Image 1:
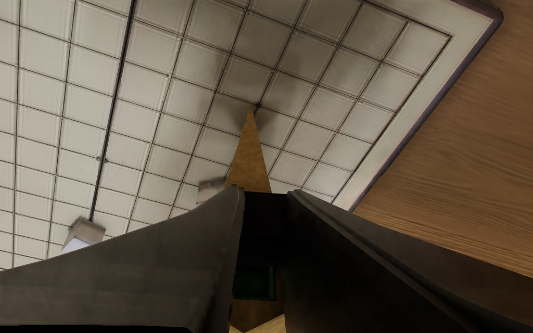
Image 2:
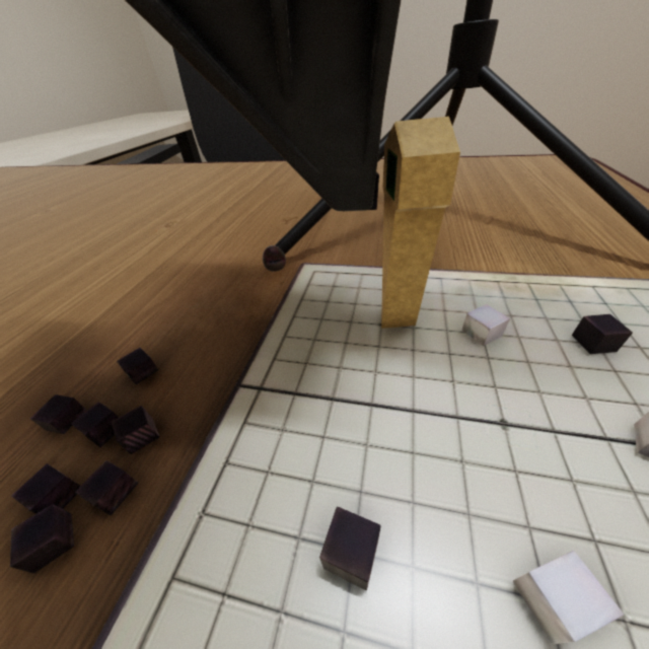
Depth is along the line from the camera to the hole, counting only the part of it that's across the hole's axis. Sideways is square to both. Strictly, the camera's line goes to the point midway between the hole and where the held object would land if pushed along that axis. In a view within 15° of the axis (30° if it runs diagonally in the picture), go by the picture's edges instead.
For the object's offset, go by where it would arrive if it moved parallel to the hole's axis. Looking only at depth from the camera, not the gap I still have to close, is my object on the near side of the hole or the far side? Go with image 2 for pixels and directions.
It's on the far side.
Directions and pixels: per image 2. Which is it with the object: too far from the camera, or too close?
Too far from the camera, 3 mm.
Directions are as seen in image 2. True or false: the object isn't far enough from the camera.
False
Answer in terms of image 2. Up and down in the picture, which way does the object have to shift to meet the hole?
Up
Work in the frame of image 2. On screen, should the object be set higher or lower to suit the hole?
higher
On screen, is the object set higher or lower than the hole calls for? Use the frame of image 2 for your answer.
lower
